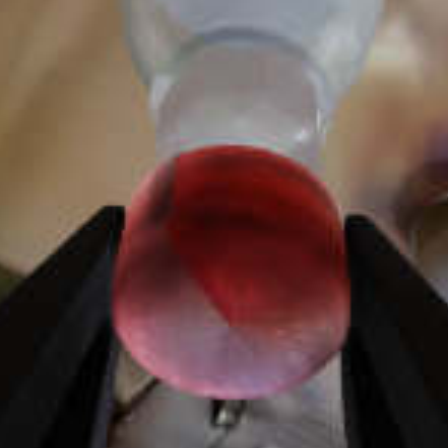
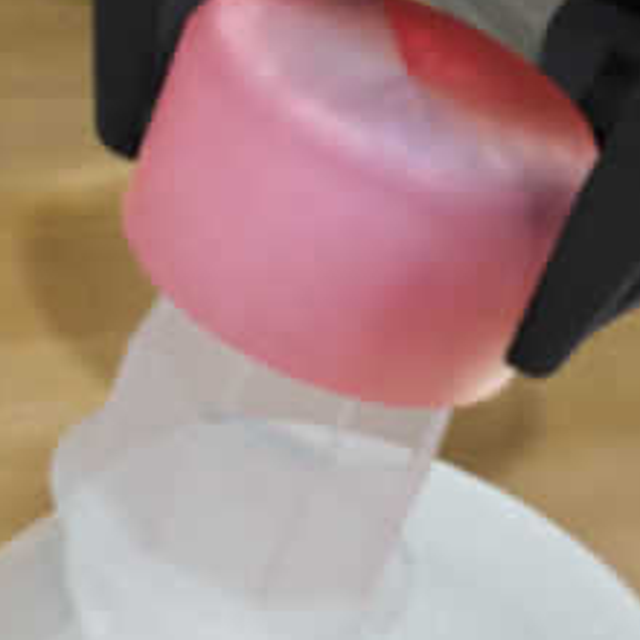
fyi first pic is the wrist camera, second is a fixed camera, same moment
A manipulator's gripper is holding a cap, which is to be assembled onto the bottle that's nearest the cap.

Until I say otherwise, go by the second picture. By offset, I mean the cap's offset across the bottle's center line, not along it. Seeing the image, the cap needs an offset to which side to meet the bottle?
The right
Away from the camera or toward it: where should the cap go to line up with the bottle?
Away from it
